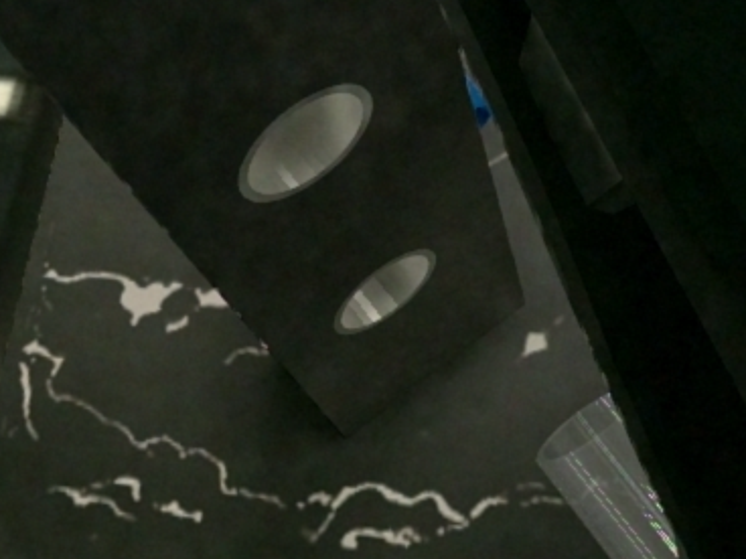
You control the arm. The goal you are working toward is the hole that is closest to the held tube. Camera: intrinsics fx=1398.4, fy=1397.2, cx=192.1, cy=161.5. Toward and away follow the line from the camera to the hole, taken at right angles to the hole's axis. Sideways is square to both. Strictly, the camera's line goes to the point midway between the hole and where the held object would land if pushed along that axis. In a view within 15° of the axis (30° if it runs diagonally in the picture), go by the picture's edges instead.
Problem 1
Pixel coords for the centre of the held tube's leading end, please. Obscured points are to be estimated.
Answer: (586, 426)
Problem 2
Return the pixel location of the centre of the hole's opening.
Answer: (306, 144)
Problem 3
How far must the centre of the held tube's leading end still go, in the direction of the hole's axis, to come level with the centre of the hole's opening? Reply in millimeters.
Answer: 45.3 mm
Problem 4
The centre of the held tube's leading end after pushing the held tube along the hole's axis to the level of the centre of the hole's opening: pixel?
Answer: (325, 118)
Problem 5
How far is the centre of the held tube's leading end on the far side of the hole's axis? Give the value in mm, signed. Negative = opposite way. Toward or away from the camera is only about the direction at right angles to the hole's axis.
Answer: -2.0
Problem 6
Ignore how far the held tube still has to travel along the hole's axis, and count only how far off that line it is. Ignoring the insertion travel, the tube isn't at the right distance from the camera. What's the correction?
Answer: Move it farther from the camera.
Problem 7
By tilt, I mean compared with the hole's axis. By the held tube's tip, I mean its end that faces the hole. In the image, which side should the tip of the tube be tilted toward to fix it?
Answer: Left
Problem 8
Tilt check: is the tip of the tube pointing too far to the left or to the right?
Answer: right
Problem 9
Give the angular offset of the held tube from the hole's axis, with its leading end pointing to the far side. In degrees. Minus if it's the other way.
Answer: 3
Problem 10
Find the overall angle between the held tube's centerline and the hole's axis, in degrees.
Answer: 3°
